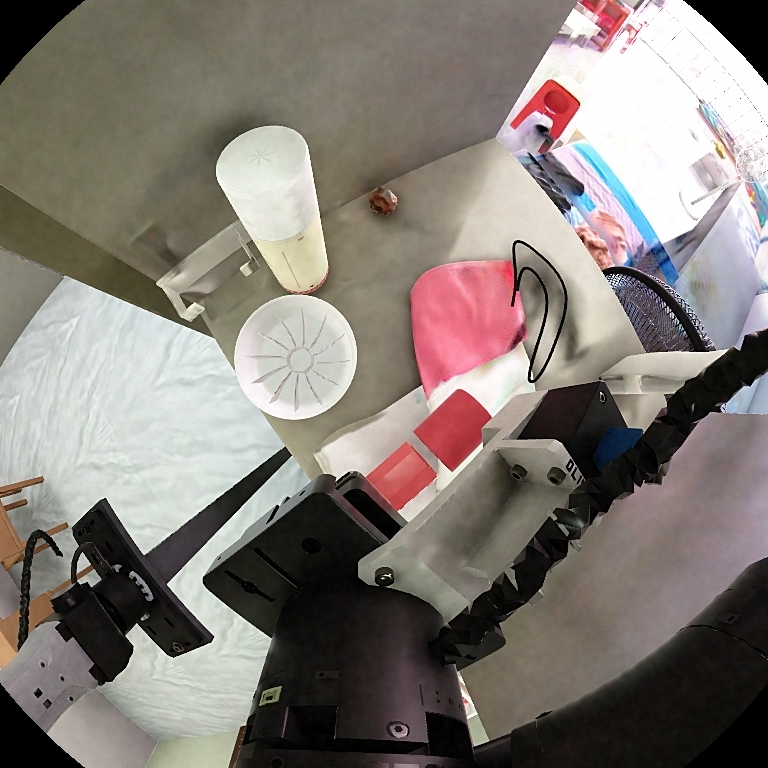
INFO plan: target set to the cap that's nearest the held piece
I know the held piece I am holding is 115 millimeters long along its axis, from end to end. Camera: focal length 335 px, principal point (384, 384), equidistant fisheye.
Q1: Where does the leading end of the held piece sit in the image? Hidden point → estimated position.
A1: (422, 459)
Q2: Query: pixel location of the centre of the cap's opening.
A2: (432, 451)
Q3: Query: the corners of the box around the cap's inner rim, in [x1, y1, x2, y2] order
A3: [413, 432, 451, 471]
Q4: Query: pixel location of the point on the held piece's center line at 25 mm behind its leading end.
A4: (389, 488)
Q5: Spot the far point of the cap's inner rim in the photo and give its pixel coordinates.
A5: (432, 452)
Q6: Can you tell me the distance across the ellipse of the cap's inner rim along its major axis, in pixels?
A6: 54 px
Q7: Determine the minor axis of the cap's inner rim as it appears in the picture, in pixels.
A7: 1 px
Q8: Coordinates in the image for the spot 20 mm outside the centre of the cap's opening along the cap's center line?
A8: (407, 475)
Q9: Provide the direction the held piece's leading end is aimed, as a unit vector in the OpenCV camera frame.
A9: [0.74, -0.67, 0.02]
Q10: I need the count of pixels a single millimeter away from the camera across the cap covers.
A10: 0.0
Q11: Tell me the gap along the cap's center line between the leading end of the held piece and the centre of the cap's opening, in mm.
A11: 7 mm
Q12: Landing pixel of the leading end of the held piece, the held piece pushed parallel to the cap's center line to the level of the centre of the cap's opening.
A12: (431, 451)
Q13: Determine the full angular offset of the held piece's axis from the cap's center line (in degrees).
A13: 2°
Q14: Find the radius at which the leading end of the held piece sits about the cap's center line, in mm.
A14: 6 mm
